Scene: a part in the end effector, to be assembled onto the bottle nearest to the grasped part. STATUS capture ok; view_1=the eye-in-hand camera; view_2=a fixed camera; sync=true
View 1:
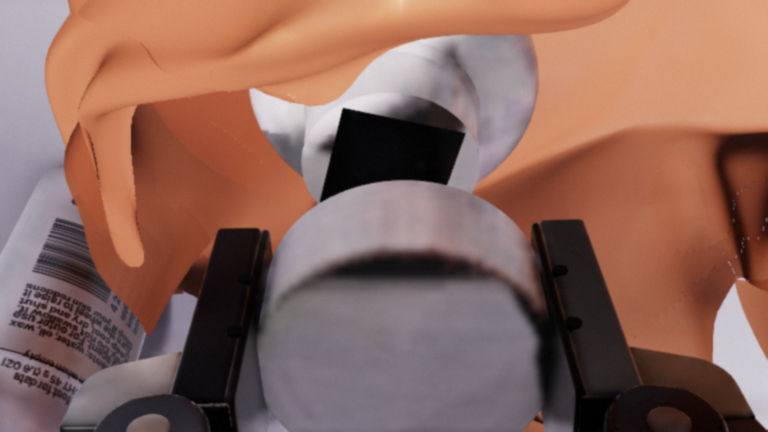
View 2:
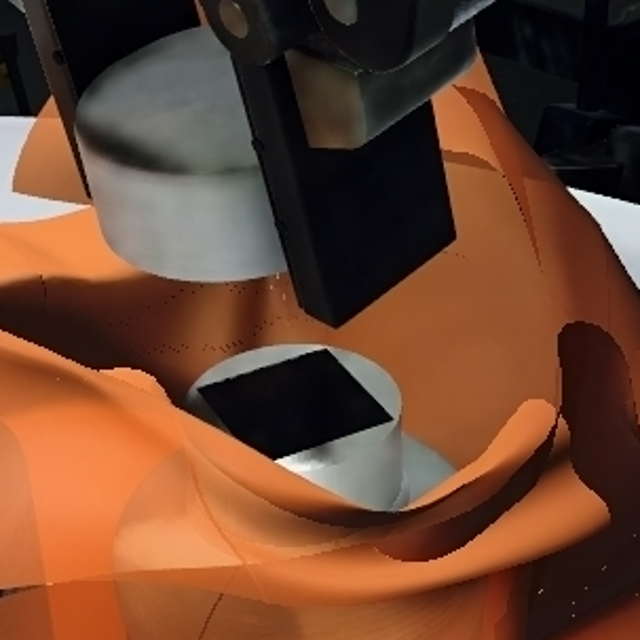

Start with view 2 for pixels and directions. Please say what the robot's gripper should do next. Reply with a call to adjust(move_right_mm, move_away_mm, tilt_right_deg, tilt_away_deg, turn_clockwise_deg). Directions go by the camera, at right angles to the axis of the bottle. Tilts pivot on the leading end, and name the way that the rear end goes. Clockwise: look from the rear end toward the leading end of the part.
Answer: adjust(4.1, -0.3, 6, 4, 0)
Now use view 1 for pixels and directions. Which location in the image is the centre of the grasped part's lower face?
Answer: [404, 297]
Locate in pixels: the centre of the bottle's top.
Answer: [390, 167]
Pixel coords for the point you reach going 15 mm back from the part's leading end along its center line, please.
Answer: [404, 370]
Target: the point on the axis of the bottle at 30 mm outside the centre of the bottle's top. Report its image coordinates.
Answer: [386, 293]
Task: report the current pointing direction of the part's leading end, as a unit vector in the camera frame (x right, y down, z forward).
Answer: [0.02, -0.56, 0.83]
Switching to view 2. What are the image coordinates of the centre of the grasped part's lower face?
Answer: [247, 192]
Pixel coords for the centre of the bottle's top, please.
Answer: [291, 404]
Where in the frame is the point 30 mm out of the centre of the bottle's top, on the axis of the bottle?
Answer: [280, 217]
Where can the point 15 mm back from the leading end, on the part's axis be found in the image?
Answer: [227, 91]
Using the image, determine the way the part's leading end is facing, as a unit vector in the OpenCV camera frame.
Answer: [0.15, 0.79, 0.59]
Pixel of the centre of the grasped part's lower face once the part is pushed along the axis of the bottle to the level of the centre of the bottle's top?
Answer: [262, 405]
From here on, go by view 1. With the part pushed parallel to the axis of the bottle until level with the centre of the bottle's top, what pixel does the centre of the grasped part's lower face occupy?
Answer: [406, 153]
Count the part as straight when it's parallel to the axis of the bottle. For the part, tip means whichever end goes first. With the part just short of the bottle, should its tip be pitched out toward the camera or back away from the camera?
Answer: Out toward the camera
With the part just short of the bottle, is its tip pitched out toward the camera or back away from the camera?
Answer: Back away from the camera
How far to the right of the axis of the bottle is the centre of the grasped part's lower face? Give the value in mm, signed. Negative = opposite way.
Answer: 2.7
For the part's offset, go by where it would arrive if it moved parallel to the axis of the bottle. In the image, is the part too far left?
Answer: No
